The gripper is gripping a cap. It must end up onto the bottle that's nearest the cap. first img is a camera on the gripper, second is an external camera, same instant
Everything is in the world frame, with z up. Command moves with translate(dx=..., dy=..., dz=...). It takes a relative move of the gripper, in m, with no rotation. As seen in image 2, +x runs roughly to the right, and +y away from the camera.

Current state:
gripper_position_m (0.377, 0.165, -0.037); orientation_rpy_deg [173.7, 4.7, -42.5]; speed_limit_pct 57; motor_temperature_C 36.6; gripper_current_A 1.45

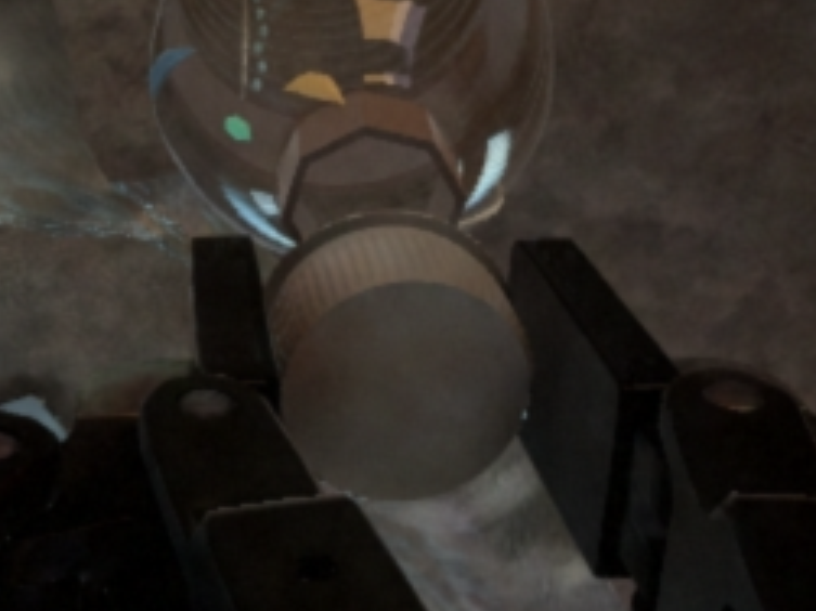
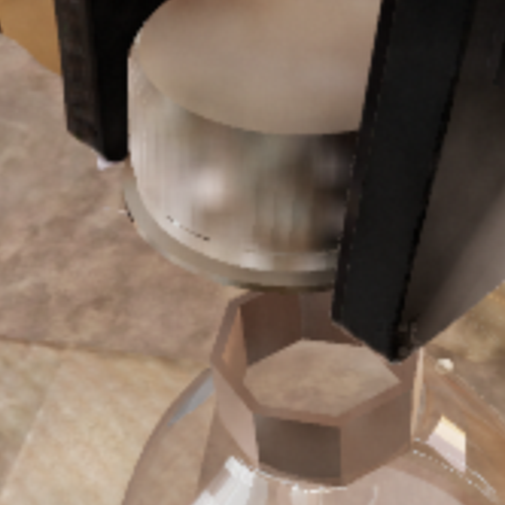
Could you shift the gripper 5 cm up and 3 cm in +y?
translate(dx=0.000, dy=0.030, dz=0.050)
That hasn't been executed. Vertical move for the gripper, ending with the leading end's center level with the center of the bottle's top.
translate(dx=0.000, dy=0.000, dz=-0.025)
